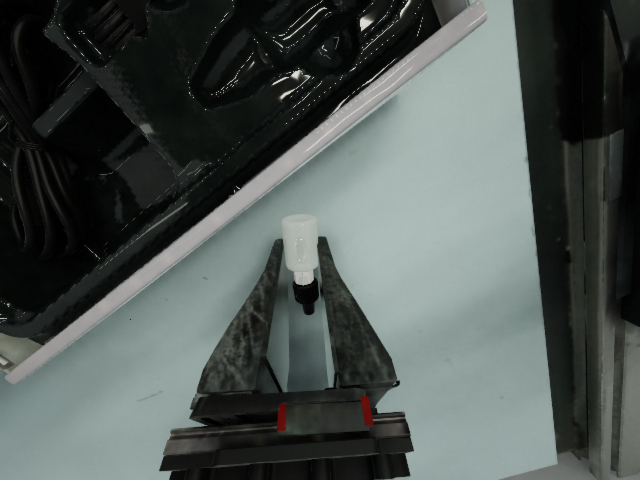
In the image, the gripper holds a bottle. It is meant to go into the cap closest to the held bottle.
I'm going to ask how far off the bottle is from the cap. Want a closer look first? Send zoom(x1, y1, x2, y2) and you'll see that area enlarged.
zoom(240, 220, 340, 320)
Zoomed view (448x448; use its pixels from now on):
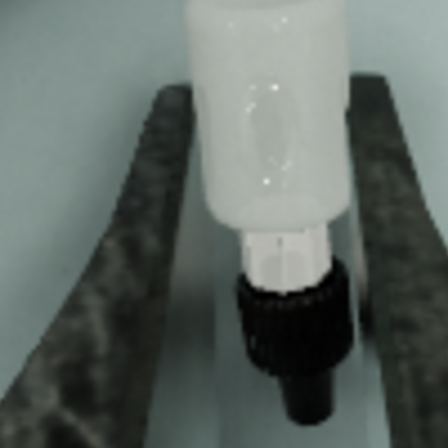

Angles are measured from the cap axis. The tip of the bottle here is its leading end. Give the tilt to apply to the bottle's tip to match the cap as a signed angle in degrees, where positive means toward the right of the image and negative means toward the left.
+3°

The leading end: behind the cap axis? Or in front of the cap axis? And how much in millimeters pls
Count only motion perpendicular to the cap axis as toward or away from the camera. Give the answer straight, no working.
behind, 0.1 mm

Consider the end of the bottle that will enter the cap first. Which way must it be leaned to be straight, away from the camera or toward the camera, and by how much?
Toward the camera, 4°

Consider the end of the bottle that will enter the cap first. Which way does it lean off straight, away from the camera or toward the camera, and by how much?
Away from the camera, 4°

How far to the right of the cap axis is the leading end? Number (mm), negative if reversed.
-0.4

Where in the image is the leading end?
[287, 268]

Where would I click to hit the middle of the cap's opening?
[290, 274]

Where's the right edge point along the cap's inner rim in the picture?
[338, 267]

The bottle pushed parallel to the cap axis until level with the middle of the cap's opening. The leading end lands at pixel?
[288, 275]
